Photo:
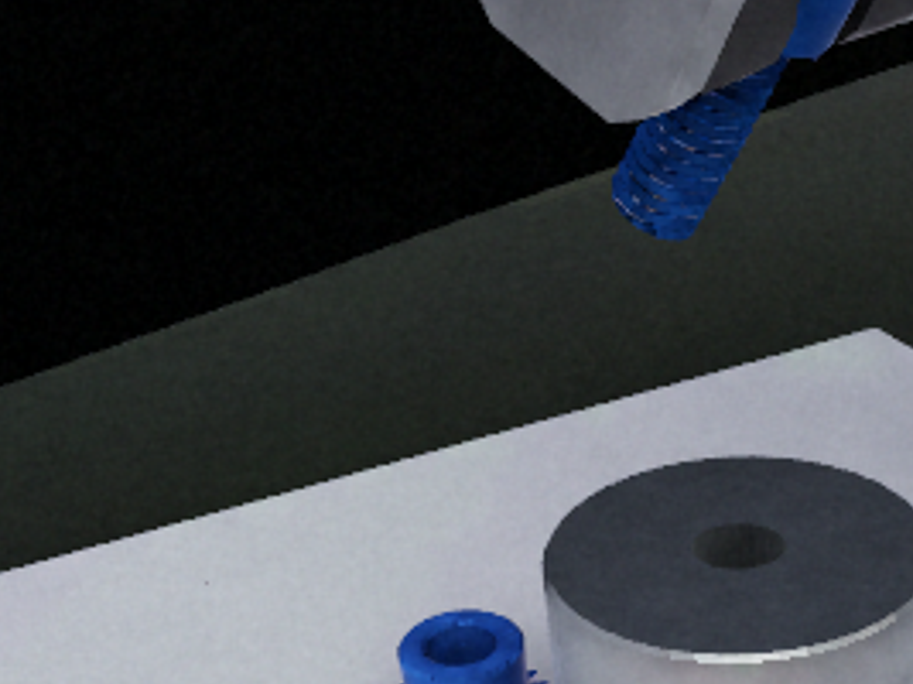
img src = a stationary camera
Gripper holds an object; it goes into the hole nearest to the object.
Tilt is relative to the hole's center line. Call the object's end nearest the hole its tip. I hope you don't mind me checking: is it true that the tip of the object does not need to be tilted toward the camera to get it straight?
No

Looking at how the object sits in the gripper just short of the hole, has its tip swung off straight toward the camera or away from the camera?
Its tip has swung 19.9° away from the camera.

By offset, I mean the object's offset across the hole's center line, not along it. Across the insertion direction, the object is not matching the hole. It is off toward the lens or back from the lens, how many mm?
Toward the lens, 5.3 mm.

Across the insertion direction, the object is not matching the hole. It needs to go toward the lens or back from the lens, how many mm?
Back from the lens, 5.3 mm.

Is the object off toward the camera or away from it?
toward

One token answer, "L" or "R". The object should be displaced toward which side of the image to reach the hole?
R

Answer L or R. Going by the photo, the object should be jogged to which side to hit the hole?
R

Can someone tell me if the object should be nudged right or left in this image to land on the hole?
It should be nudged right.

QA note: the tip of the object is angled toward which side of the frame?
Left

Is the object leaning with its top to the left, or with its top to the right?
Top to the right
